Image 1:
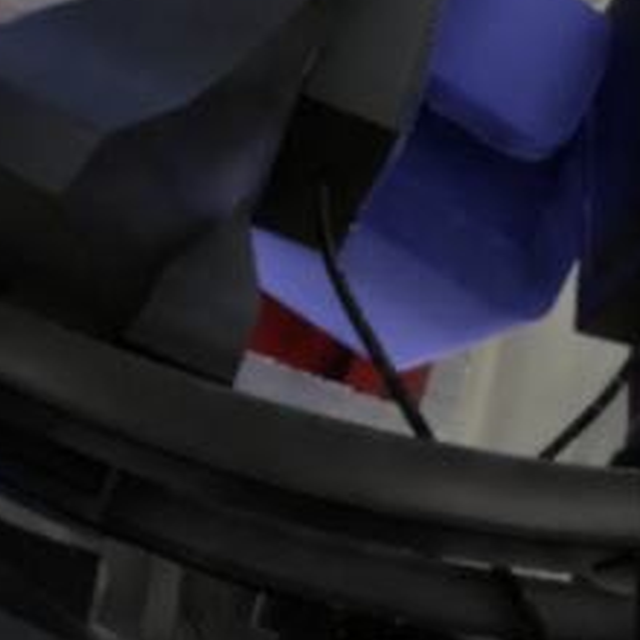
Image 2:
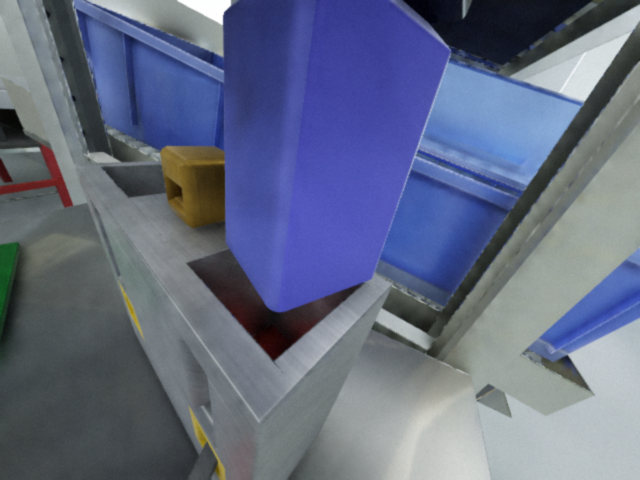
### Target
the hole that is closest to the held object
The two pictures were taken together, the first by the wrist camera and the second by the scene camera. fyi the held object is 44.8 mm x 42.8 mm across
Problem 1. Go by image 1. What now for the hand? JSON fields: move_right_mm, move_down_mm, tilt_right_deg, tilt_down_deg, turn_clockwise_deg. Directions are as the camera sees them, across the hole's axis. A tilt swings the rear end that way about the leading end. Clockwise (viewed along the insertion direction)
{"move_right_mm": -2.8, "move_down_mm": 7.6, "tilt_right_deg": 3, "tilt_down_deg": 4, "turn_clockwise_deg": -14}
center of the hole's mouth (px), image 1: [344, 273]
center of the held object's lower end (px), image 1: [362, 236]
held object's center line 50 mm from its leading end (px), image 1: [430, 153]
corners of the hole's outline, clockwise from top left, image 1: [277, 135], [475, 216], [417, 409], [195, 328]
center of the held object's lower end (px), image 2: [297, 258]
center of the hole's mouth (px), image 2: [280, 273]
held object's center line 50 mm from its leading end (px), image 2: [320, 112]
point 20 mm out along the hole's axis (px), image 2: [286, 226]
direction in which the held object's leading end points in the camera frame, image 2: [-0.18, 0.88, 0.44]
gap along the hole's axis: 4 mm
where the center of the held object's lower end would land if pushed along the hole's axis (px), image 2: [296, 265]
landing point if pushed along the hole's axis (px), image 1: [358, 239]
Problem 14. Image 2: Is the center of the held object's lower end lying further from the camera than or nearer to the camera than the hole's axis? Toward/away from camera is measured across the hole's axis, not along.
further
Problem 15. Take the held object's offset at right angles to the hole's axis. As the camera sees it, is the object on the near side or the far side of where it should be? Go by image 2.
the far side
